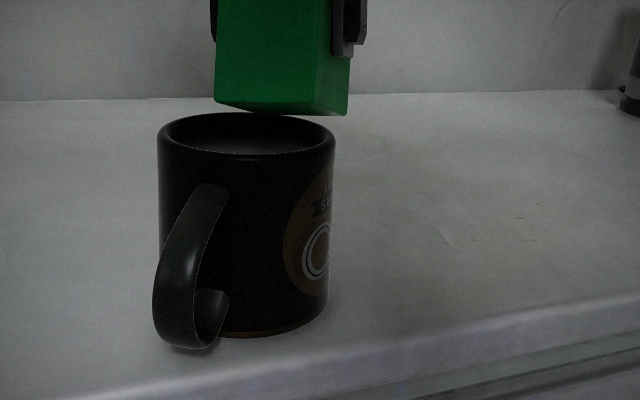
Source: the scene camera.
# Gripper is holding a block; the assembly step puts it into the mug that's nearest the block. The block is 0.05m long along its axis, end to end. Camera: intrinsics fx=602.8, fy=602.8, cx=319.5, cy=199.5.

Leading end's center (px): [283, 109]
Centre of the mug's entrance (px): [247, 130]
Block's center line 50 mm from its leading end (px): [289, 4]
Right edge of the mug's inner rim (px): [326, 133]
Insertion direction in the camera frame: [-0.06, 0.93, 0.36]
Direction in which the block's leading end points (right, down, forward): [-0.06, 1.00, 0.04]
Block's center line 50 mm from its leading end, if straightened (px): [286, 0]
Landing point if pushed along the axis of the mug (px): [282, 134]

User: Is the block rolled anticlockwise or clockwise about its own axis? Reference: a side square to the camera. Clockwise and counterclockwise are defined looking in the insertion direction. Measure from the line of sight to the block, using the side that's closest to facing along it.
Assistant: Clockwise

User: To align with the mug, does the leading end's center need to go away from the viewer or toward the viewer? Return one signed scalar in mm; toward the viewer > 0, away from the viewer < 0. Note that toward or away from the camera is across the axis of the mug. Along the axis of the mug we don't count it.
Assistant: -5.1

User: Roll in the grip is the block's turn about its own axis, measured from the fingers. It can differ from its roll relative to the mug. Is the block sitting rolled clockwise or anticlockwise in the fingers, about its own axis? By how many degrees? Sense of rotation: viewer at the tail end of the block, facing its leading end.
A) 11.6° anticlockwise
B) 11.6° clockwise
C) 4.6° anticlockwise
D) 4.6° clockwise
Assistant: D

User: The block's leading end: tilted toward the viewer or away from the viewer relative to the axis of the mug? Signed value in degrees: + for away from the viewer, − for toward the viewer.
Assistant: -18.6

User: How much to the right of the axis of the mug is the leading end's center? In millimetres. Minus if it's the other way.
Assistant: 16.8

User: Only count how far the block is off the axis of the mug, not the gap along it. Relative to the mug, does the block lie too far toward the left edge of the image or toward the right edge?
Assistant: It lies too far toward the right edge.
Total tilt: 18.7°
